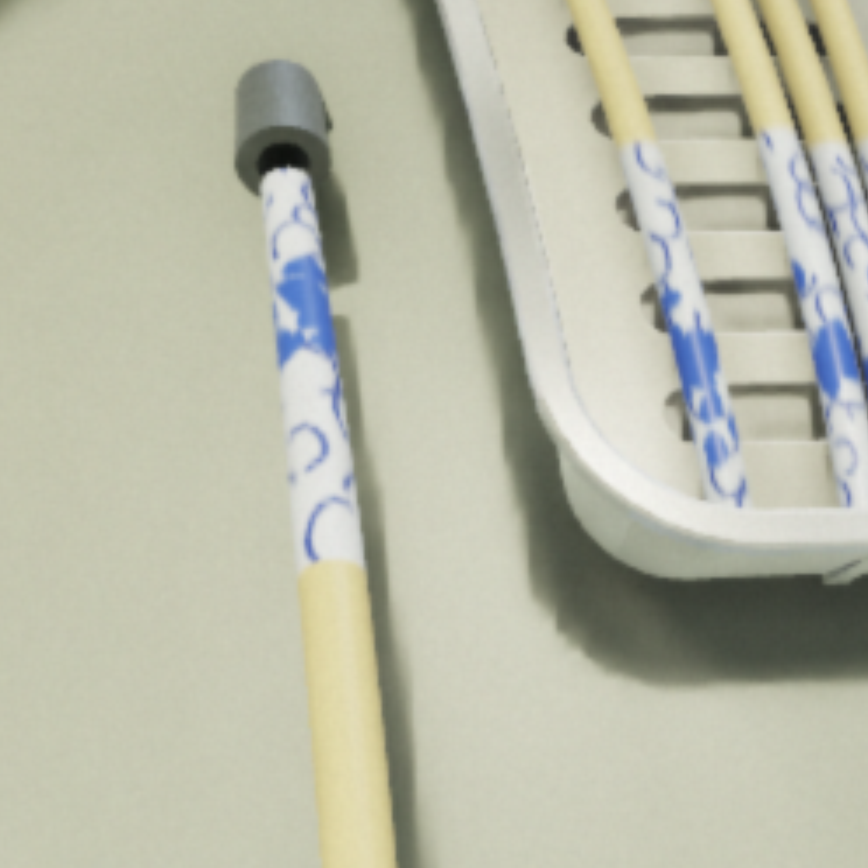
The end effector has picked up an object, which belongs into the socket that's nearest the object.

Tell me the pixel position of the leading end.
(285, 183)
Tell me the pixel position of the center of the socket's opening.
(283, 164)
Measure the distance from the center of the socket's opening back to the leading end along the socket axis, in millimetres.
8.6 mm
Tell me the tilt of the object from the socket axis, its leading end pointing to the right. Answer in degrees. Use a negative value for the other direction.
-1
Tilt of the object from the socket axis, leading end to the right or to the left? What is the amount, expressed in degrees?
Left, 1 degree
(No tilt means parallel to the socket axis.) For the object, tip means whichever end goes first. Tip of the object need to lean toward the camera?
No
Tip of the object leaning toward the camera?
Yes
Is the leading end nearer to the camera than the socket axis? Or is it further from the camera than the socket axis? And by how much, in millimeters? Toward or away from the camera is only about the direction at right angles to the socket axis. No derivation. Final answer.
Nearer, 0.4 mm
